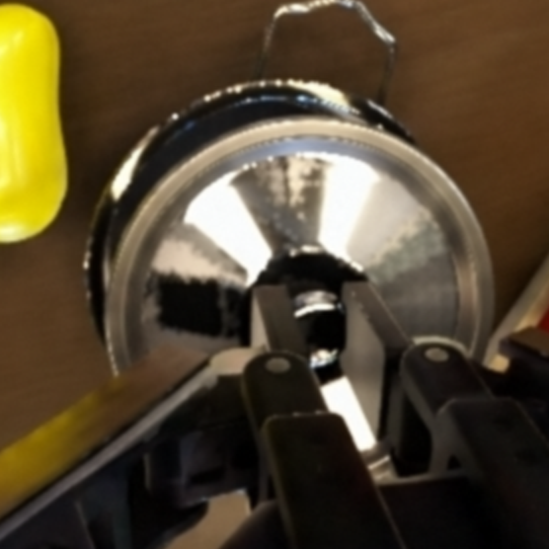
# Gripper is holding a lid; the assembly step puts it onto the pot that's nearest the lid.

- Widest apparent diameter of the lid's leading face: 339 px
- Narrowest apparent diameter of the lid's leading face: 320 px
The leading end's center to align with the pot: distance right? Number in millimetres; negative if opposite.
-3
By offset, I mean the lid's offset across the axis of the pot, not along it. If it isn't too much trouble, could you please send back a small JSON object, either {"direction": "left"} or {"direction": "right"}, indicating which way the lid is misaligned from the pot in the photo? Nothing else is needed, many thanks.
{"direction": "right"}
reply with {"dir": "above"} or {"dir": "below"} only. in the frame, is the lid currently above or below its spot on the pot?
{"dir": "below"}
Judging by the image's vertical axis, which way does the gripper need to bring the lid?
Up
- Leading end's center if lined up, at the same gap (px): [294, 294]
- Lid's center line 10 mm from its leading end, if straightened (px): [318, 335]
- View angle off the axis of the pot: 26.9°
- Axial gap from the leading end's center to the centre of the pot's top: 15 mm
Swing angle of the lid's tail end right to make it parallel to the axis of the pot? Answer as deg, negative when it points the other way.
7.2
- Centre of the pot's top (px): [278, 271]
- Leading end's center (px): [306, 317]
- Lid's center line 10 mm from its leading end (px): [313, 327]
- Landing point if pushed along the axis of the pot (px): [289, 293]
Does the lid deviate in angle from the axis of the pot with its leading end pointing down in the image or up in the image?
Down
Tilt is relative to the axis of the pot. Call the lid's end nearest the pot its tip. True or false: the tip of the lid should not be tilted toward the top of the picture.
False
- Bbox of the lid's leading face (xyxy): [133, 143, 466, 471]
